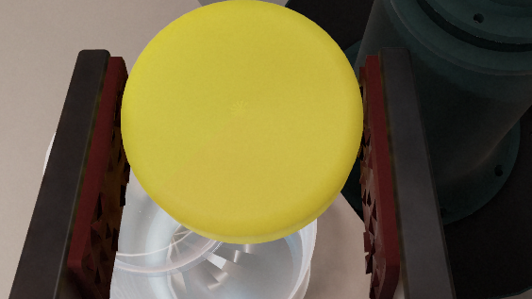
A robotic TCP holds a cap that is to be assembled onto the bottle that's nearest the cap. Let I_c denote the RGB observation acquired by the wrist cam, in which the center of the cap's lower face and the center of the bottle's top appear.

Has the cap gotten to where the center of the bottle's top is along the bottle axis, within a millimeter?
No
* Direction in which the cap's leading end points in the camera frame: [0.02, 0.21, 0.98]
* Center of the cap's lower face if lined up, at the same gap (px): [127, 161]
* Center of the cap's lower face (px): [245, 133]
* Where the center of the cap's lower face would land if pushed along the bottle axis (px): [248, 143]
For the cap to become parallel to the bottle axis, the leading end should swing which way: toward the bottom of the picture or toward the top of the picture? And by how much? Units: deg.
Down, 3.2°
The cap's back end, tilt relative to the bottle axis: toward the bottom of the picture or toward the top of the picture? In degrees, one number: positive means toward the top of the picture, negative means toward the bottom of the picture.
-3.2
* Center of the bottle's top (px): [137, 170]
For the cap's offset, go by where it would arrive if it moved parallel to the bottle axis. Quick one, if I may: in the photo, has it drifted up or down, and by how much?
Up, 5 mm
